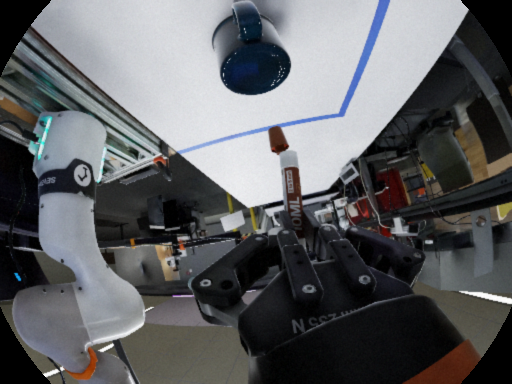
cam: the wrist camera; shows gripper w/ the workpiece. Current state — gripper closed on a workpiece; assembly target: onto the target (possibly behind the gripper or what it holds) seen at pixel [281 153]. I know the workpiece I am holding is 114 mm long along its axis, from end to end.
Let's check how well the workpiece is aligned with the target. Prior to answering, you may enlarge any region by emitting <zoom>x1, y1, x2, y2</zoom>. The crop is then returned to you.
<zoom>240, 100, 340, 200</zoom>
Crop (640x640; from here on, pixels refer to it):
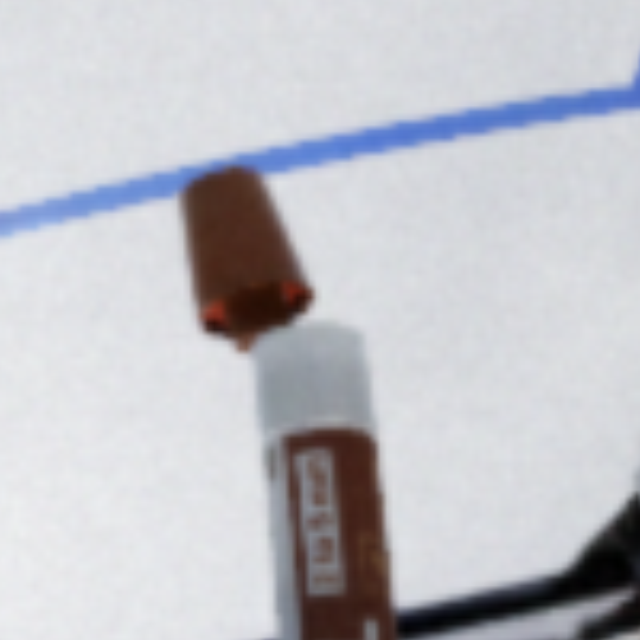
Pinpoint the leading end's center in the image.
[308, 344]
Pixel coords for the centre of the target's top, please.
[265, 342]
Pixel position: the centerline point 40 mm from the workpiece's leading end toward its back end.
[334, 599]
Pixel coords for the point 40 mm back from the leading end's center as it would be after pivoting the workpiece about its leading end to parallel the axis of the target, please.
[376, 593]
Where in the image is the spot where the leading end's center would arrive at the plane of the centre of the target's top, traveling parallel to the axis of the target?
[304, 331]
